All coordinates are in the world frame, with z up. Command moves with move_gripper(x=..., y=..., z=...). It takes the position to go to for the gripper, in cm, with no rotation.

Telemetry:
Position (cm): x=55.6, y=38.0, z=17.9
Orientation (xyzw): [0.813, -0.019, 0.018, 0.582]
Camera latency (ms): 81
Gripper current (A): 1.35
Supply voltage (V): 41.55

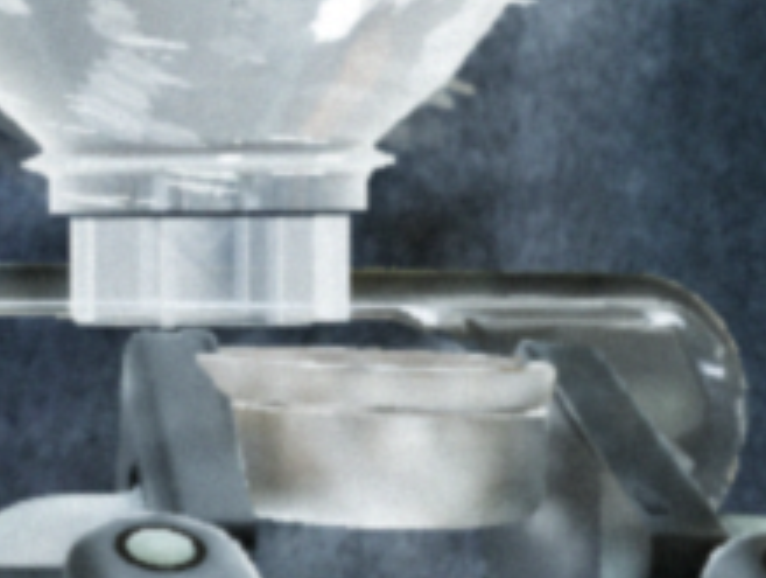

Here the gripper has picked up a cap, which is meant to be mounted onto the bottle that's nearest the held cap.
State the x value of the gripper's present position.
55.6
